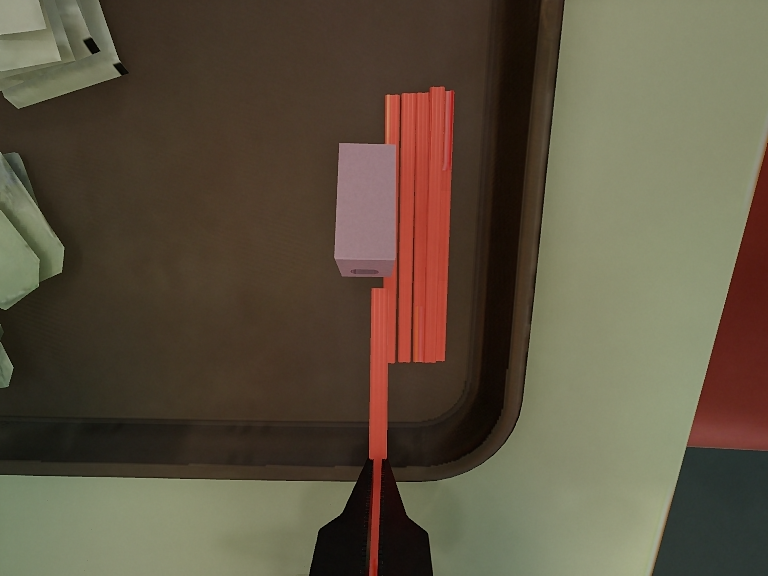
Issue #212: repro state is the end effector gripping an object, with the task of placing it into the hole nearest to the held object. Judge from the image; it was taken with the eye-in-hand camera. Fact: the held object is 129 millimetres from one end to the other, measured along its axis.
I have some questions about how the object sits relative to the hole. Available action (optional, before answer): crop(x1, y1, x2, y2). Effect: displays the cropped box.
crop(320, 230, 450, 360)
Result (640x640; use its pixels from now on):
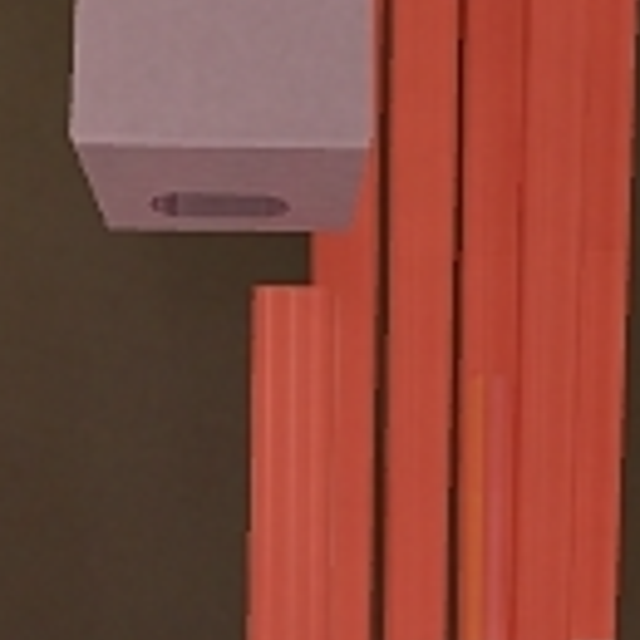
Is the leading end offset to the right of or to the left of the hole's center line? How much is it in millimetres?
6.0 mm right
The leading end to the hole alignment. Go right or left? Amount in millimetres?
6.0 mm left
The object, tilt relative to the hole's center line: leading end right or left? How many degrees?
0 degrees
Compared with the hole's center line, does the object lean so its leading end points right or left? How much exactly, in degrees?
0 degrees
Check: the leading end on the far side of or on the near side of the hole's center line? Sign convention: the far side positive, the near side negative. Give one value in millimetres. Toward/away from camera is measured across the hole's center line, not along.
6.6
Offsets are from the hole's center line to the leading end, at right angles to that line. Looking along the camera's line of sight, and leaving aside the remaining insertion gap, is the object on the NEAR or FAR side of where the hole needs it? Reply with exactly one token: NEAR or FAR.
FAR
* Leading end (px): x=295, y=289
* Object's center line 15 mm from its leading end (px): x=293, y=477
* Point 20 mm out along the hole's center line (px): x=213, y=468
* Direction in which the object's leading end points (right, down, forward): [0.01, -0.99, 0.13]
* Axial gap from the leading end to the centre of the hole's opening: 5.0 mm
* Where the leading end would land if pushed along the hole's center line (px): x=296, y=228
